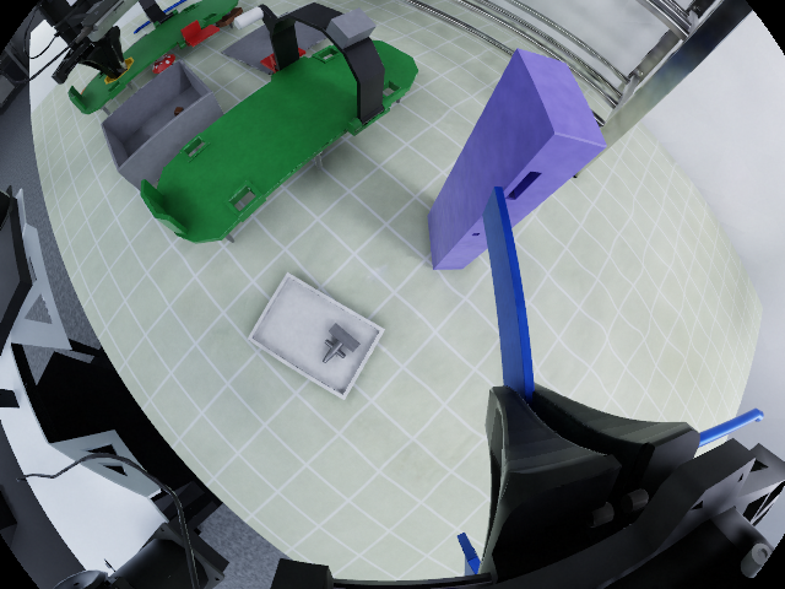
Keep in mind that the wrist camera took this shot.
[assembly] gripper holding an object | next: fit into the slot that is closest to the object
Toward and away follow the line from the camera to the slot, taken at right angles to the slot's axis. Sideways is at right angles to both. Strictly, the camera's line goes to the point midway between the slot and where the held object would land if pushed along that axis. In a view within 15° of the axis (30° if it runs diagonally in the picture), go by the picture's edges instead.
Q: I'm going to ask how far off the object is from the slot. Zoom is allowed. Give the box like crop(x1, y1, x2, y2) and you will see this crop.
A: crop(330, 100, 610, 380)
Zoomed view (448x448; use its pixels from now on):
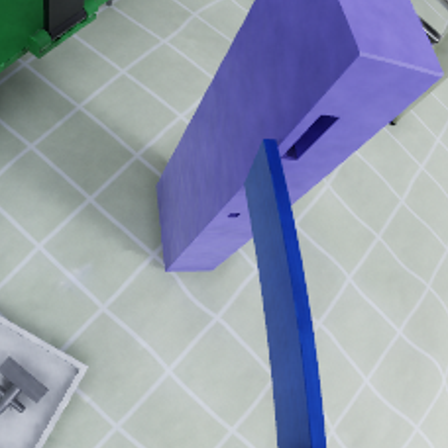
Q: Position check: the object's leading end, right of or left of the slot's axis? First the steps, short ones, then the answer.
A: Leading end at [259, 162], slot at [308, 139]
Gap along the axis ≈ 2.6 mm
Pushed straight in, it lands at [257, 154]
Its miss has a component of 53.2 px left
Scale that way ≈ 3.38 px/mm
Offset = 53.2 / 3.38 = 15.7 mm
So: left
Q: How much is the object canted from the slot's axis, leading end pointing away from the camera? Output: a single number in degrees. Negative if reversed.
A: 7
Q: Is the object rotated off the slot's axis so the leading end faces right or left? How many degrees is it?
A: left, 1°
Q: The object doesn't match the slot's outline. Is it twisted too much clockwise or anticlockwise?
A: anticlockwise
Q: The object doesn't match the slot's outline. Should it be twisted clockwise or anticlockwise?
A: clockwise
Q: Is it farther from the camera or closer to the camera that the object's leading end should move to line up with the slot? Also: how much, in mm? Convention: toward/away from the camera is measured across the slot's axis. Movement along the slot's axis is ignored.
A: closer, 4.0 mm
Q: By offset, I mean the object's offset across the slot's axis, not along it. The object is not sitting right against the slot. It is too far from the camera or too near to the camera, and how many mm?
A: Too far from the camera, by 4.0 mm.
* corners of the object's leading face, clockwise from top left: [262, 138], [276, 138], [255, 184], [243, 183]
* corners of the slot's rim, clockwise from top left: [321, 114], [340, 117], [297, 160], [279, 158]
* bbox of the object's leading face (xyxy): [243, 138, 276, 184]
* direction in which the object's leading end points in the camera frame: [-0.03, -0.95, 0.31]
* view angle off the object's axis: 57°
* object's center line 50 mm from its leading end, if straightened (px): [285, 331]
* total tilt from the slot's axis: 7°
